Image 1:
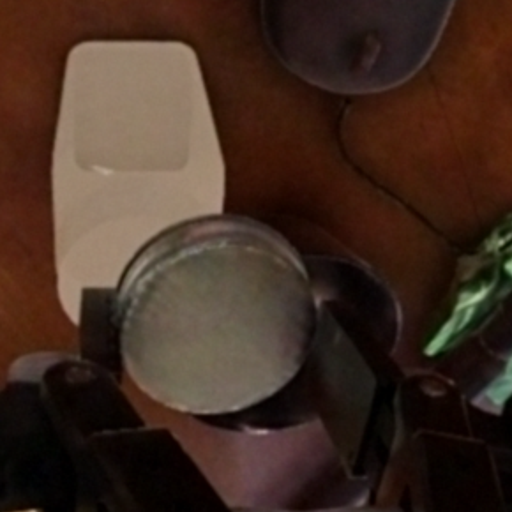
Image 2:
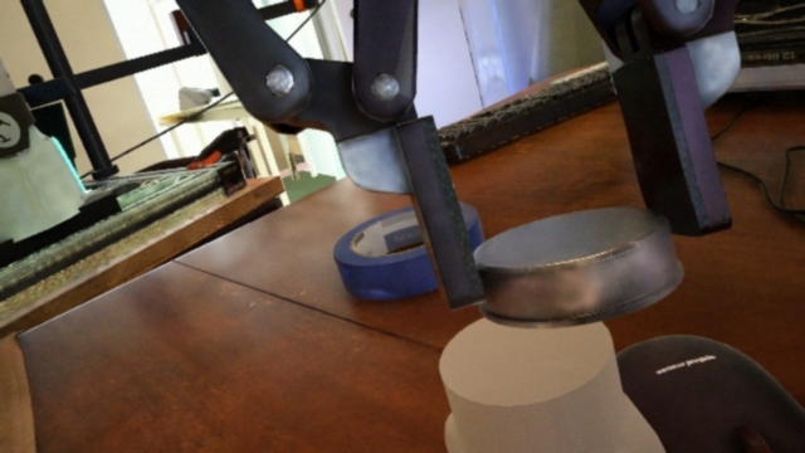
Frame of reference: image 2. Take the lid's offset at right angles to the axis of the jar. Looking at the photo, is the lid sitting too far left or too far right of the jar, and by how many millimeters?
Too far right, 14.2 mm

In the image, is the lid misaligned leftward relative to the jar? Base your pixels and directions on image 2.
No

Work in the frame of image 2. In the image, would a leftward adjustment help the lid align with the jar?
Yes

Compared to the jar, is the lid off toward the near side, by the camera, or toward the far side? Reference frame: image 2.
Toward the far side, 6.4 mm.

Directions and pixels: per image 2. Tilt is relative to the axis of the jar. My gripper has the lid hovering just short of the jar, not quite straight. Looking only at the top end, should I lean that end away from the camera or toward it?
Toward the camera.

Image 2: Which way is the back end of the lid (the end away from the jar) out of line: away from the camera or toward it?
Away from the camera

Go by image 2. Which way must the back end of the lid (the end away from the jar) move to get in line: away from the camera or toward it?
Toward it
